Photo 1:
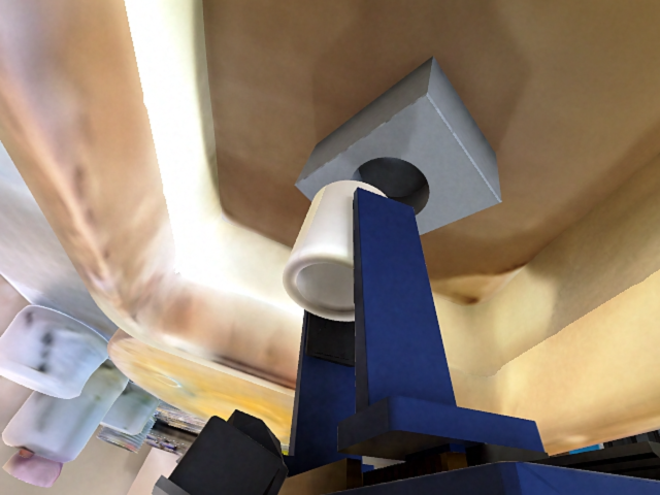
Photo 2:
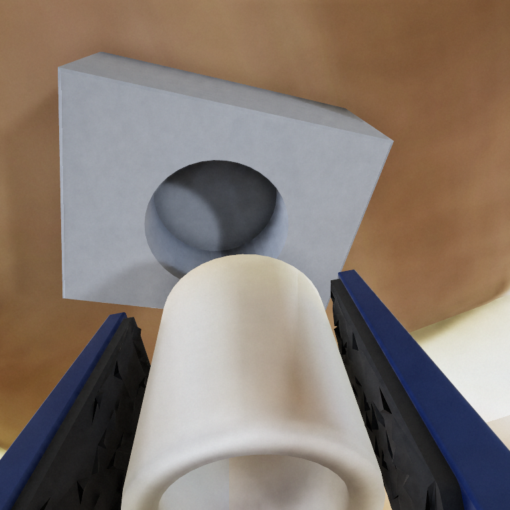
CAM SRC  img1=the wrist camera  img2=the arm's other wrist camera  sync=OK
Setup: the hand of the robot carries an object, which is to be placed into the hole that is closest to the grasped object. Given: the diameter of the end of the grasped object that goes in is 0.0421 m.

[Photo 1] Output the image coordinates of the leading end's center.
[352, 215]
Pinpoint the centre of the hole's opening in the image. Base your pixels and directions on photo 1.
[388, 192]
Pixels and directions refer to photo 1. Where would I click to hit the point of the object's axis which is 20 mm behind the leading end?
[345, 243]
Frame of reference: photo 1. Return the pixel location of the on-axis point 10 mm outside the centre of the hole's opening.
[385, 203]
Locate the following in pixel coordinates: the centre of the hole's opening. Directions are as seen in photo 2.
[218, 230]
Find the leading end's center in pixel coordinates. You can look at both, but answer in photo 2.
[244, 321]
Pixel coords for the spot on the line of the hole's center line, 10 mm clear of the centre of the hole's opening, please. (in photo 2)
[219, 246]
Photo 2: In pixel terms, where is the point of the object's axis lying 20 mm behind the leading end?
[247, 380]
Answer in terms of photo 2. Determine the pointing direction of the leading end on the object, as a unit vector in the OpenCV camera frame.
[-0.06, -0.51, 0.86]
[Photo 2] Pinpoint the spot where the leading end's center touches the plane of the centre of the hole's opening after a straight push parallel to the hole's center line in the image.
[237, 266]
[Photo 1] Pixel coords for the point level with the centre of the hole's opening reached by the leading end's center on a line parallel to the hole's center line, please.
[362, 183]
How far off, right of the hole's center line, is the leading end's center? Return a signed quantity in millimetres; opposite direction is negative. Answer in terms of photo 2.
4.8
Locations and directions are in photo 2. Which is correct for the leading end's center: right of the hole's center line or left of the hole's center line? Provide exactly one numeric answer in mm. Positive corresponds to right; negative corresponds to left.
4.8
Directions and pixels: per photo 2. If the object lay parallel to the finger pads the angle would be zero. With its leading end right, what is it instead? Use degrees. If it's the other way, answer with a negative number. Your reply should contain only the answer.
0
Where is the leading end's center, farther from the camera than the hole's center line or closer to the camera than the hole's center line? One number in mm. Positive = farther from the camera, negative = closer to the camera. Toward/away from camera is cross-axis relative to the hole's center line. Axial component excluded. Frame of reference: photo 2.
13.8
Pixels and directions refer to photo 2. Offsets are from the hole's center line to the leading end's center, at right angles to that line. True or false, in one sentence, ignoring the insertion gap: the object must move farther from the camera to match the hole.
False, it must not move farther from the camera.
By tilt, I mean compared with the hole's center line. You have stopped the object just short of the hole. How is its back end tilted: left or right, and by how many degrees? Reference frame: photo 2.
Left, 3°
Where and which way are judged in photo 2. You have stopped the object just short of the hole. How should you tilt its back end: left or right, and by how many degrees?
Right, 3°
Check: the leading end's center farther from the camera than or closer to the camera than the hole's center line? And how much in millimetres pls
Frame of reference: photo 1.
1.2 mm closer
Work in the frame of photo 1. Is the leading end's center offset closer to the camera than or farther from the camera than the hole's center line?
closer
